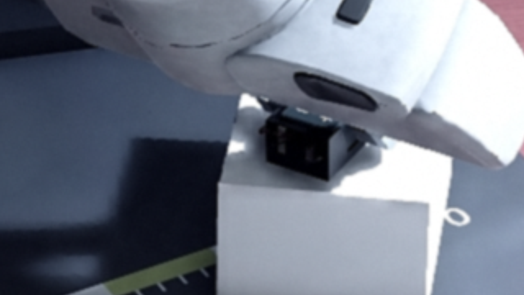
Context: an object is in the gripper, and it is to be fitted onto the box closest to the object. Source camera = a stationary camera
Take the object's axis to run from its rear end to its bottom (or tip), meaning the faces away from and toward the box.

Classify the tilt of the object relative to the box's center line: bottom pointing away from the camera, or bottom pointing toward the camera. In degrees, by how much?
Toward, 1 degree
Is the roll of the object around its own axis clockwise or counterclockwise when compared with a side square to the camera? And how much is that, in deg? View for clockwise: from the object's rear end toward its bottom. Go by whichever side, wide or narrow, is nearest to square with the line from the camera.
Clockwise, 29 degrees
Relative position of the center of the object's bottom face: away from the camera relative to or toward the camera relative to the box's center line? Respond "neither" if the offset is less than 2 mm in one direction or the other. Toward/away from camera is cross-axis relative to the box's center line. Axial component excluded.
Toward
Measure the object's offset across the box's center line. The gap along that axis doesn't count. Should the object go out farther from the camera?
Yes
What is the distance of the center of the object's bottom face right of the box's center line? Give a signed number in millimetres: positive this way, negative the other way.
-3.5
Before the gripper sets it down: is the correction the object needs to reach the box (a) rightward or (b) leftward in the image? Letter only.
a
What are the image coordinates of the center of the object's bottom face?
(331, 138)
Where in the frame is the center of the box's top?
(340, 116)
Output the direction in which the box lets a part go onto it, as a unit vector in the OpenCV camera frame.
[0.00, 0.81, 0.58]
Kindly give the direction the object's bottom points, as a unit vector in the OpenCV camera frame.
[0.00, 0.82, 0.57]
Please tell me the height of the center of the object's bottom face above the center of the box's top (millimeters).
1.9 mm
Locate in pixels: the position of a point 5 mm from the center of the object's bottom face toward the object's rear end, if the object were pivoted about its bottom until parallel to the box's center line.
(331, 128)
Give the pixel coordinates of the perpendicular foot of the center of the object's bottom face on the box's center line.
(340, 112)
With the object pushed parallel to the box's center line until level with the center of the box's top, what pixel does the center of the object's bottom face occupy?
(331, 142)
